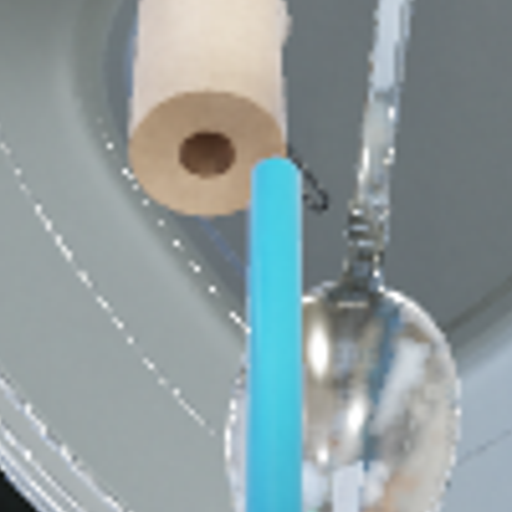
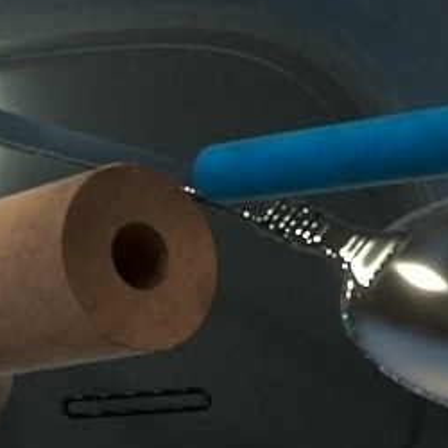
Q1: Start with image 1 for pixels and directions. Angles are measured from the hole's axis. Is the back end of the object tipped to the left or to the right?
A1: left
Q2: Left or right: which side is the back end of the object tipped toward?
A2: Left
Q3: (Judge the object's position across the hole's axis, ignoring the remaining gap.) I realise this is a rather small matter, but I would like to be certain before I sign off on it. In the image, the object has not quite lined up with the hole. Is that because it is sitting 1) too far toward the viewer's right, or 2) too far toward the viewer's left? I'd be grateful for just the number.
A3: 1
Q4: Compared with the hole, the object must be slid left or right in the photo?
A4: Left
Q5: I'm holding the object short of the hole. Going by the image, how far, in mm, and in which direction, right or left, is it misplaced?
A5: 10.0 mm, right
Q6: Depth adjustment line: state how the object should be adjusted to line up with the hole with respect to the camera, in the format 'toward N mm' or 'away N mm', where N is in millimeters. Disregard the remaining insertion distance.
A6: away 2.0 mm
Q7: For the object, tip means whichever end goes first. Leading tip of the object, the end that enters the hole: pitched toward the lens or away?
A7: Toward the lens
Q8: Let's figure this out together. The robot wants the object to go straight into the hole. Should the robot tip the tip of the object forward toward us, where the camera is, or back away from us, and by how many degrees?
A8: Back away from us, 5 degrees.
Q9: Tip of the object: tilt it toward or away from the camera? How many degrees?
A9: Away, 5°
